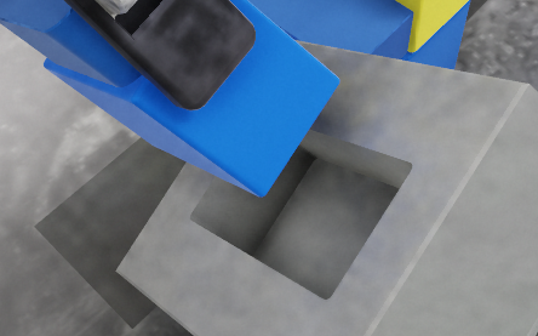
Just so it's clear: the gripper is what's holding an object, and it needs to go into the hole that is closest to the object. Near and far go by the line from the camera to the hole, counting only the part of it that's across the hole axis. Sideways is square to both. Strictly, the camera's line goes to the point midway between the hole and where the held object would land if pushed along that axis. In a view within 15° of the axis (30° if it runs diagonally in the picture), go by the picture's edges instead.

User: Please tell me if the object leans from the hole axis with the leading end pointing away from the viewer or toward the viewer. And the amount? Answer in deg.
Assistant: 1 degree toward

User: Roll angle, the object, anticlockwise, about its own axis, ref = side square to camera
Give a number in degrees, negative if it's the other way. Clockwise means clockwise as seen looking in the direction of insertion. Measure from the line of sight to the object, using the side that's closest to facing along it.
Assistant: 9

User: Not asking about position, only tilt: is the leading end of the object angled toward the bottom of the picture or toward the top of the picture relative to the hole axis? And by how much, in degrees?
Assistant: 1 degree down

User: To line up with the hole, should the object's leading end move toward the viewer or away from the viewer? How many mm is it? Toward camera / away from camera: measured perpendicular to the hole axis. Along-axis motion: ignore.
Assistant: 25.9 mm toward

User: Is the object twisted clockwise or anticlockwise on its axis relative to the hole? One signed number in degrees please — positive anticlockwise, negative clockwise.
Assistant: 0

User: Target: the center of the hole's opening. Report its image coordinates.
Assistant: x=287, y=194

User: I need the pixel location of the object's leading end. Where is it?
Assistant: x=236, y=115

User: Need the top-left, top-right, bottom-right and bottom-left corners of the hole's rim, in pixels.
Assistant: x=257, y=112, x=415, y=164, x=327, y=301, x=188, y=218

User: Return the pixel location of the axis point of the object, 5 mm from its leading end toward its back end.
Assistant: x=221, y=104

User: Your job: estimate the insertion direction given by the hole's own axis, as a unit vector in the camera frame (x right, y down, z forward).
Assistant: [0.73, 0.51, 0.45]

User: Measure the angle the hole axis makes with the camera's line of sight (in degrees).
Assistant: 56

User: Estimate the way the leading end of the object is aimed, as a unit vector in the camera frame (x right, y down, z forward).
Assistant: [0.73, 0.52, 0.44]

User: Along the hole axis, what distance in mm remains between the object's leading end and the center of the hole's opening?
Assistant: 8.7 mm

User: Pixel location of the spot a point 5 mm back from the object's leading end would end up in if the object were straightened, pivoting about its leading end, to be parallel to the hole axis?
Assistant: x=221, y=104

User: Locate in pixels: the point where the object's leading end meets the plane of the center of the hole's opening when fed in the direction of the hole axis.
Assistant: x=260, y=134

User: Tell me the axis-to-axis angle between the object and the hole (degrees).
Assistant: 1
